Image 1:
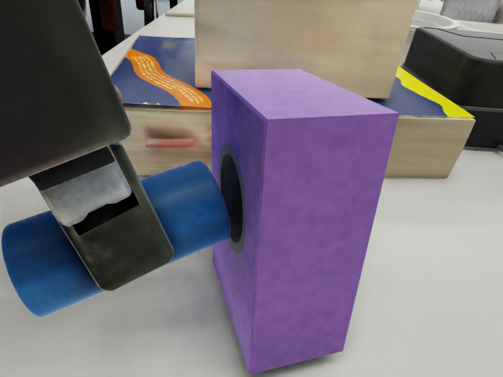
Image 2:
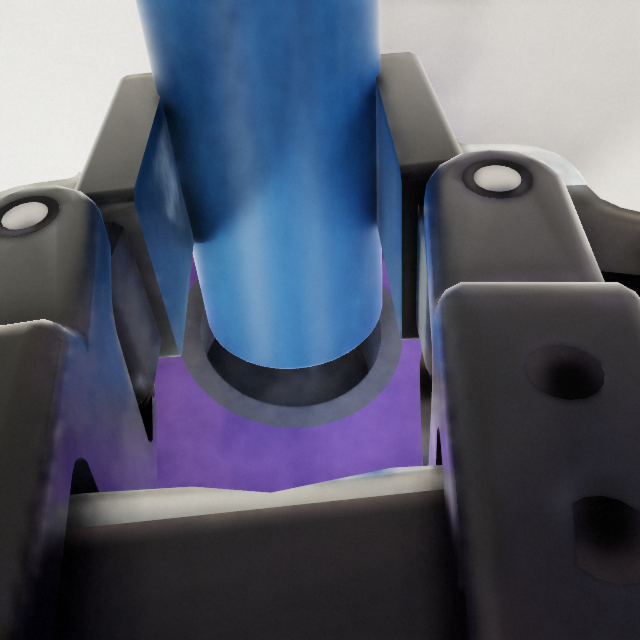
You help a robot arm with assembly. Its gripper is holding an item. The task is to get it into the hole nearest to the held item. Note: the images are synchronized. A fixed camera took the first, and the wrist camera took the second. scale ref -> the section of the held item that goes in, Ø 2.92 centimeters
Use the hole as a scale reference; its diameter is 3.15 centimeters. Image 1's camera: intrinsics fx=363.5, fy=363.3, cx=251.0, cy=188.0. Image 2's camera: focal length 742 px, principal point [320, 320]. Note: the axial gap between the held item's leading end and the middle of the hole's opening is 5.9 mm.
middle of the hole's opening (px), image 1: [230, 198]
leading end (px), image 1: [213, 199]
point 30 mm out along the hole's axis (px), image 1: [141, 207]
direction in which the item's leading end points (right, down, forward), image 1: [0.89, -0.34, 0.32]
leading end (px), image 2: [295, 308]
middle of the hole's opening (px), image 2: [291, 326]
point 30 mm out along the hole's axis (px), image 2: [305, 206]
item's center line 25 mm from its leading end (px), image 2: [280, 180]
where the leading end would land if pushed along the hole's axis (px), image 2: [293, 327]
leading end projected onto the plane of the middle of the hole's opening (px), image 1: [230, 197]

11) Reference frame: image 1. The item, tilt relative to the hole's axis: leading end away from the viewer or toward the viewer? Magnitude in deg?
away, 3°

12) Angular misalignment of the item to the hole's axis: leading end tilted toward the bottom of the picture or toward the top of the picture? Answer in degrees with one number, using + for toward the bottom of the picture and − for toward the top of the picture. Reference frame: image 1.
-14

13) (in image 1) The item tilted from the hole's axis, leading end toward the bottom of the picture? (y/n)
no

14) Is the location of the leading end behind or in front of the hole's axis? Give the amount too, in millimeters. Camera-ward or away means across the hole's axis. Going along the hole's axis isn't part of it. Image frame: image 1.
behind, 0.1 mm
